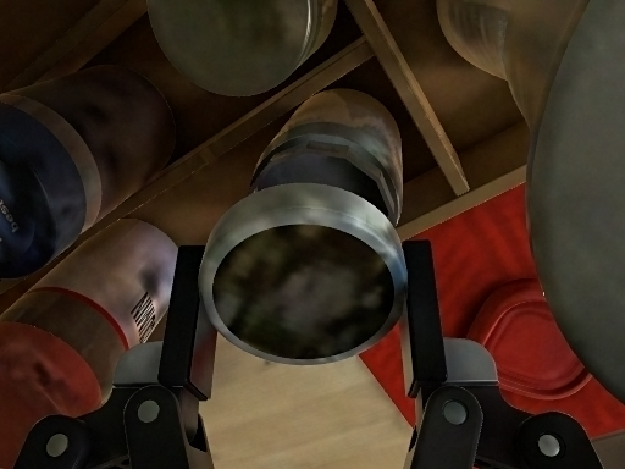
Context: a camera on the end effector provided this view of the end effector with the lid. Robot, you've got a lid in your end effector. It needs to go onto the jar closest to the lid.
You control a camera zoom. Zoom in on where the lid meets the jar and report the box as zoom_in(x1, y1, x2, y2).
zoom_in(200, 70, 530, 400)
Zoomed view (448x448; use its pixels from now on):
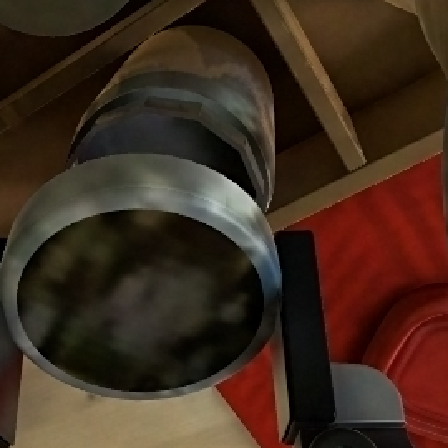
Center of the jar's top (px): [160, 204]
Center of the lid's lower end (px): [142, 268]
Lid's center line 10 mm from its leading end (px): [141, 303]
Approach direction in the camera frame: [0.14, -0.46, 0.88]
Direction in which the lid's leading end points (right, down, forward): [0.00, -0.60, 0.80]
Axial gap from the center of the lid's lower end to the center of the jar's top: 29 mm
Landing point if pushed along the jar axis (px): [161, 205]

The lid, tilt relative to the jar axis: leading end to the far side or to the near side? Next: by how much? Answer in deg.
7° to the near side

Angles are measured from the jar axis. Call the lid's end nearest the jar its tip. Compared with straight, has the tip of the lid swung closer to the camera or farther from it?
closer

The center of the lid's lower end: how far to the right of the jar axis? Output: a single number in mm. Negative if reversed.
0
